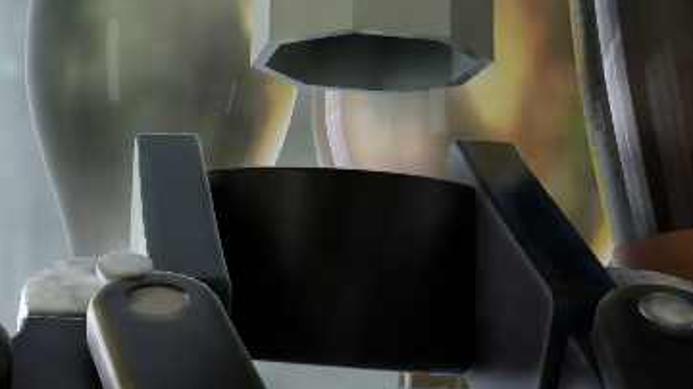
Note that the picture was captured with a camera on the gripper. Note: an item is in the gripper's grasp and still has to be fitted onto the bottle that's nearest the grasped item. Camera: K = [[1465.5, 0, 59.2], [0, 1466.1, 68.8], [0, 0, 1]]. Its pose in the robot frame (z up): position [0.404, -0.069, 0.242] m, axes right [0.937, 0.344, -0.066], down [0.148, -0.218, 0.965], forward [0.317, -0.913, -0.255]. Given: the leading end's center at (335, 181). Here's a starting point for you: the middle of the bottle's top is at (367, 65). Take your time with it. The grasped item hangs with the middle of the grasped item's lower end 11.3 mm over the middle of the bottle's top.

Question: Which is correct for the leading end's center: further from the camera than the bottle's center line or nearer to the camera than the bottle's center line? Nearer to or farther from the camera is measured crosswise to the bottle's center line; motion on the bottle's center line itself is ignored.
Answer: Further
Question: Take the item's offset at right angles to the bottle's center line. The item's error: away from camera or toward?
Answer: Away from the camera.
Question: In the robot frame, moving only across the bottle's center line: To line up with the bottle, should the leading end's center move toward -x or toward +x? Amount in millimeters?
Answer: -x, 1 mm
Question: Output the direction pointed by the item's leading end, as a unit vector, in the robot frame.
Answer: [-0.03, 0.09, -1.00]
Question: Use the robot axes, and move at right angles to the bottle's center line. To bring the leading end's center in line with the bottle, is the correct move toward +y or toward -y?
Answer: +y
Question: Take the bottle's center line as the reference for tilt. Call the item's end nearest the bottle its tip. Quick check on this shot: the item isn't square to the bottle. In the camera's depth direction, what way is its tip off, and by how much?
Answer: Toward the camera, 5.5°
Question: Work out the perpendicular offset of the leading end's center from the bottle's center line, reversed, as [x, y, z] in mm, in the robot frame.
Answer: [-1.1, 8.1, 0.0]
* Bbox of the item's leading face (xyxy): [196, 165, 480, 195]
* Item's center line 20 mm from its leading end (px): (328, 365)
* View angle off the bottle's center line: 74.6°
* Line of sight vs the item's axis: 84.5°
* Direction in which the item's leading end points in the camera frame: [0.07, -0.98, 0.16]
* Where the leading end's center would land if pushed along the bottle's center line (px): (337, 82)
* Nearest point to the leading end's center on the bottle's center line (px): (366, 169)
